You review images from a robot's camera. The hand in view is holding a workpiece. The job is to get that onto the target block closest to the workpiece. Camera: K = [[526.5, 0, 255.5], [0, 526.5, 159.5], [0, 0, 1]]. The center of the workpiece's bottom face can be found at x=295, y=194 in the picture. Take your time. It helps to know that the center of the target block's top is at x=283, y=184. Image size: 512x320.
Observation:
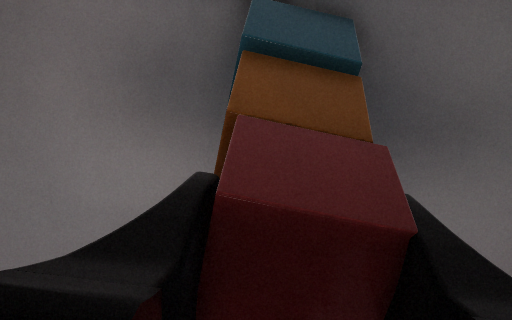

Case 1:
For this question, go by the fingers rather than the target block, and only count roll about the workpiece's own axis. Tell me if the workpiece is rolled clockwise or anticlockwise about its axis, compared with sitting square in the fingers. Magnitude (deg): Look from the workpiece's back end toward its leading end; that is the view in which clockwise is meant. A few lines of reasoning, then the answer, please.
Across its leading end, its midline runs from x=224, y=179 to x=365, y=208
Square in the fingers, that would run from x=223, y=185 to x=367, y=202
So it's rolled about 6° clockwise
Final answer: 6 degrees clockwise
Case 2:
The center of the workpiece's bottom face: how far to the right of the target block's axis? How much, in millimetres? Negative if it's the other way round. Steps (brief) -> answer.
Leading end at x=295, y=194, target block at x=283, y=184
Gap along the axis ≈ 4.8 mm
Pushed straight on, it lands at x=295, y=183
Its miss has a component of 12.1 px to the right
Scale that way ≈ 3.52 px/mm
Offset = 12.1 / 3.52 = 3.4 mm
Final answer: 3.4
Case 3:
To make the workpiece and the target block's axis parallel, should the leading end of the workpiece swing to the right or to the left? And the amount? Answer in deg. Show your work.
Leading end at x=295, y=194
30 mm back along its center line: x=294, y=261
If it were straight, that would be at x=292, y=275
The difference has a component of 1.1 px to the right
At about 4.39 px/mm, that's 1.1 / 4.39 = 0.3 mm
Its back end leans asin(0.3 / 30) = 1° that way, so its leading end points to the left
Final answer: 1 degree right
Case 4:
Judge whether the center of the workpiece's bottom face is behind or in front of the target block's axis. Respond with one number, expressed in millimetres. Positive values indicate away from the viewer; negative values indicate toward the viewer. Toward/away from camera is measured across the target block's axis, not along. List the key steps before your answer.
Leading end at x=295, y=194, target block at x=283, y=184
Gap along the axis ≈ 4.8 mm
Pushed straight on, it lands at x=295, y=183
Its miss has a component of 1.5 px toward the viewer
Scale that way ≈ 2.79 px/mm
Offset = 1.5 / 2.79 = 0.5 mm
Final answer: -0.5
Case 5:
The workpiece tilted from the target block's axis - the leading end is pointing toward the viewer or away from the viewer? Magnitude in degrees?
8 degrees away
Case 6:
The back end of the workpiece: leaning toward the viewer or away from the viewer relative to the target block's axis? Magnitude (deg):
8 degrees toward
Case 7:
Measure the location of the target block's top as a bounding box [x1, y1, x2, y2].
[203, 108, 375, 248]
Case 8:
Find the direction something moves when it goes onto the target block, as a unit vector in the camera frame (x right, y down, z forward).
[0.08, -0.57, 0.82]
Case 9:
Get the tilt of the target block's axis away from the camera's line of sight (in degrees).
37
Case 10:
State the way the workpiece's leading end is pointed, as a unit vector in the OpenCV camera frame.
[0.07, -0.45, 0.89]
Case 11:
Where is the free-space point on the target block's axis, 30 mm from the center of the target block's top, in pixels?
x=278, y=260
